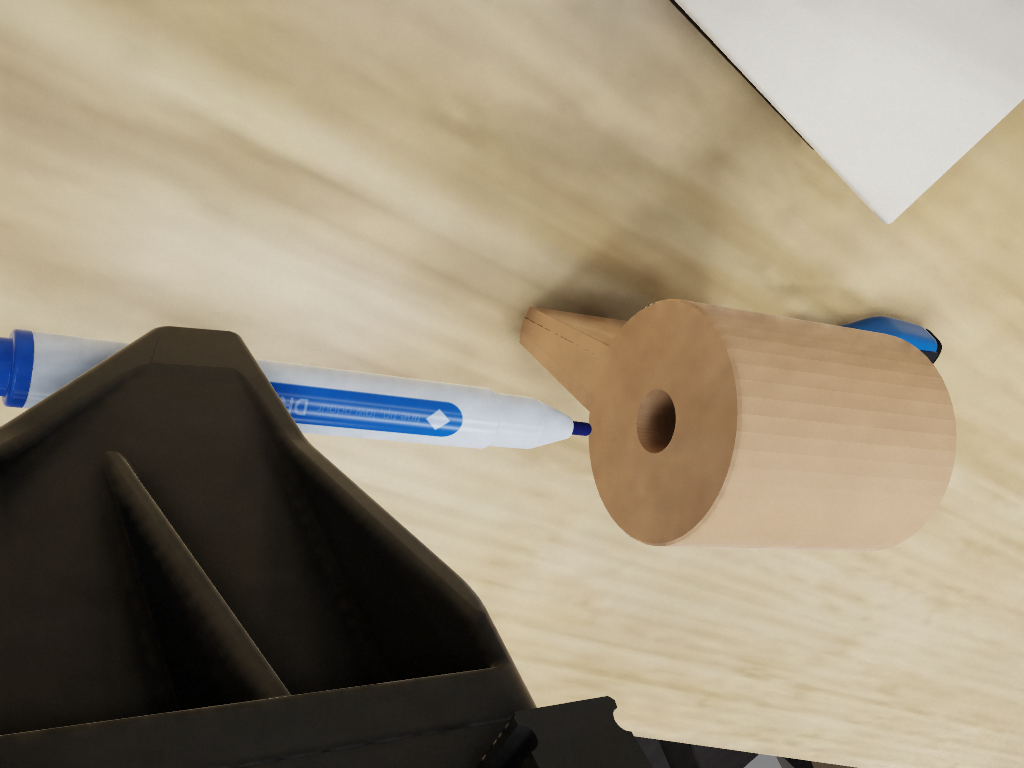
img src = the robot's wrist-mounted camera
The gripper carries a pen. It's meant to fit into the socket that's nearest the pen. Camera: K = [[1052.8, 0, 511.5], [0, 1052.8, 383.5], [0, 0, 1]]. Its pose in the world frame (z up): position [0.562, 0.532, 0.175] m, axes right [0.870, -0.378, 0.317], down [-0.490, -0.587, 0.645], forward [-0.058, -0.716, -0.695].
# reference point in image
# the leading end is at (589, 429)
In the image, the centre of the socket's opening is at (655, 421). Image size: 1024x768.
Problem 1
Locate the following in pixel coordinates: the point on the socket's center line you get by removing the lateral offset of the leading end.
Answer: (601, 416)
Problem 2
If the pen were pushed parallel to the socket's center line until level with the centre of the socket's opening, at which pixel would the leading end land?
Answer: (643, 434)
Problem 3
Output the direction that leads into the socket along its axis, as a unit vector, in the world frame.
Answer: [0.68, -0.73, 0.00]
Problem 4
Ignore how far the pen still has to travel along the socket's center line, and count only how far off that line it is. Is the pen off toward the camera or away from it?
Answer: away
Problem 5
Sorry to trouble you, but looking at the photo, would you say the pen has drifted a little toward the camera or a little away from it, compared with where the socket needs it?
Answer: away
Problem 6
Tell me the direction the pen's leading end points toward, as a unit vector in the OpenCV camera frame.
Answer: [0.83, 0.11, 0.54]
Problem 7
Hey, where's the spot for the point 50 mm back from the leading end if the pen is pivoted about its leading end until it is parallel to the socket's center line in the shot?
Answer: (318, 405)
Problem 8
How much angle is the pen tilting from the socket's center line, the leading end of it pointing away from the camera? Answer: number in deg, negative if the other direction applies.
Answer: 4
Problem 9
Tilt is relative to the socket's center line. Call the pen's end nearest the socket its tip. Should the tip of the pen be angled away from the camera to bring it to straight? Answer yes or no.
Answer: no
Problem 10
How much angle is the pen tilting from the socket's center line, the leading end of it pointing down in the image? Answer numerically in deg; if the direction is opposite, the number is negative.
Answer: 1
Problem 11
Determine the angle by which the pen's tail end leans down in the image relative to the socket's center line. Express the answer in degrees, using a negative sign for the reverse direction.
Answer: -1
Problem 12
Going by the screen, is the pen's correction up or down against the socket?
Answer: The correction is up on the screen.
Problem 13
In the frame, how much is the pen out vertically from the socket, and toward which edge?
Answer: 3 mm, toward the bottom edge
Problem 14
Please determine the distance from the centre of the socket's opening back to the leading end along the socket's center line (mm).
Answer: 12 mm
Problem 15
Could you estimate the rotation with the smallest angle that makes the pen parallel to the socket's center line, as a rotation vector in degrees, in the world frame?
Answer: [-2, -2, 3]
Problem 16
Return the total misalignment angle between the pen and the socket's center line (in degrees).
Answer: 4°
